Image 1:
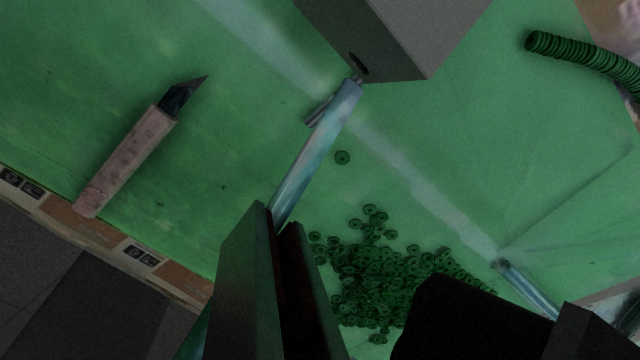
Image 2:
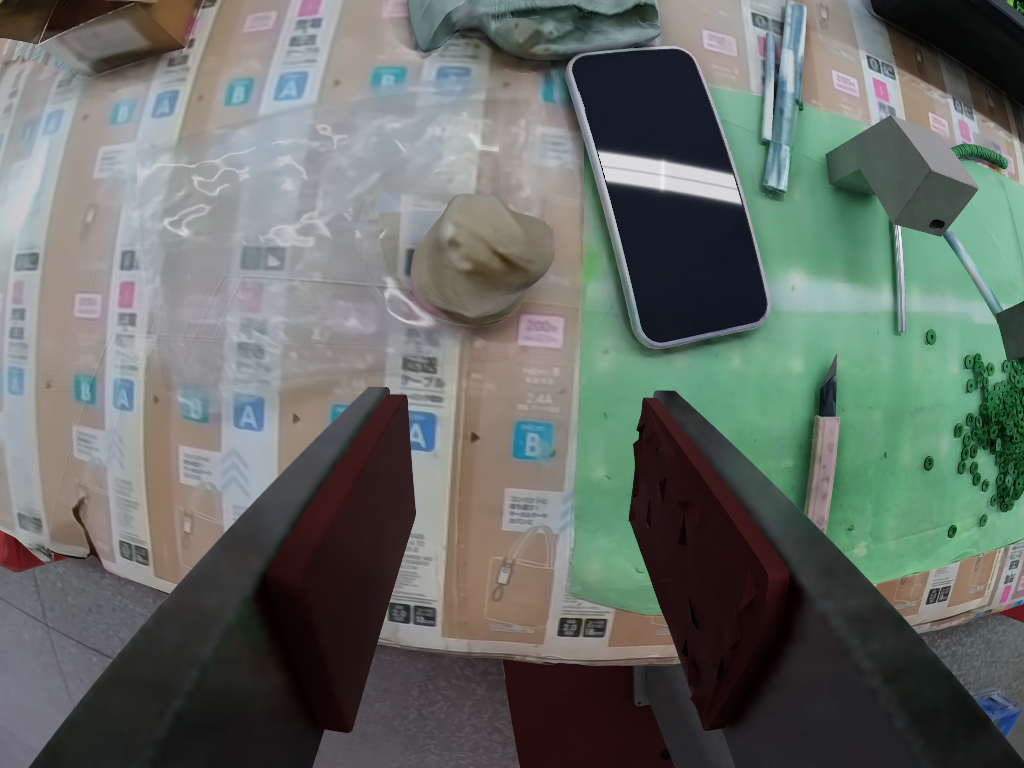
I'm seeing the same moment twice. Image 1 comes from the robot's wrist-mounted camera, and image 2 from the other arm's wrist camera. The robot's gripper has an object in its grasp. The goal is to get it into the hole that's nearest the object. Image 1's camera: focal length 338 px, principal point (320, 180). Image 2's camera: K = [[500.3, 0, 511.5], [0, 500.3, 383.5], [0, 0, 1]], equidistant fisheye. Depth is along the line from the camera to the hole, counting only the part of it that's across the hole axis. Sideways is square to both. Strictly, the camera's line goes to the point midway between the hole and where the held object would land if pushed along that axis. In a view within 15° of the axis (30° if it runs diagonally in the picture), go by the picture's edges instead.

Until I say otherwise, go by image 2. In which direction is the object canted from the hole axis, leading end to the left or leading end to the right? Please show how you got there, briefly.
Leading end at (947, 233)
30 mm back along its center line: (977, 278)
If it were straight, that would be at (972, 279)
The difference has a component of 5.3 px to the right
At about 1.79 px/mm, that's 5.3 / 1.79 = 3.0 mm
Its back end leans asin(3.0 / 30) = 6° that way, so its leading end points to the left
=> left
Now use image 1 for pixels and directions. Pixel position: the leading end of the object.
(355, 83)
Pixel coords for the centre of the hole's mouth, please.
(357, 63)
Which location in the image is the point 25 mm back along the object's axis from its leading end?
(319, 142)
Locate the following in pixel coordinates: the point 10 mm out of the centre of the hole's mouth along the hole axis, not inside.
(340, 84)
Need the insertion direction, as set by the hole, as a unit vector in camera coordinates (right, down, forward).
[0.63, -0.78, 0.06]
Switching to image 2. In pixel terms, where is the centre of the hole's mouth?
(937, 224)
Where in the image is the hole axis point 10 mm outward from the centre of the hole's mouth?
(945, 239)
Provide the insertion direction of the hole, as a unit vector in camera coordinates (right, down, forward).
[0.01, -0.89, 0.46]
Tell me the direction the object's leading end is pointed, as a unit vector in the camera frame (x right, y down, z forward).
[-0.11, -0.86, 0.49]
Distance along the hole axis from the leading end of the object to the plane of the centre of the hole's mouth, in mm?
6.2 mm
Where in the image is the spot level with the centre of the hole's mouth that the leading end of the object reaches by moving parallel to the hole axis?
(942, 224)
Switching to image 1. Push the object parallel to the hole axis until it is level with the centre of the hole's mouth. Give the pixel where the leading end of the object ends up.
(365, 70)
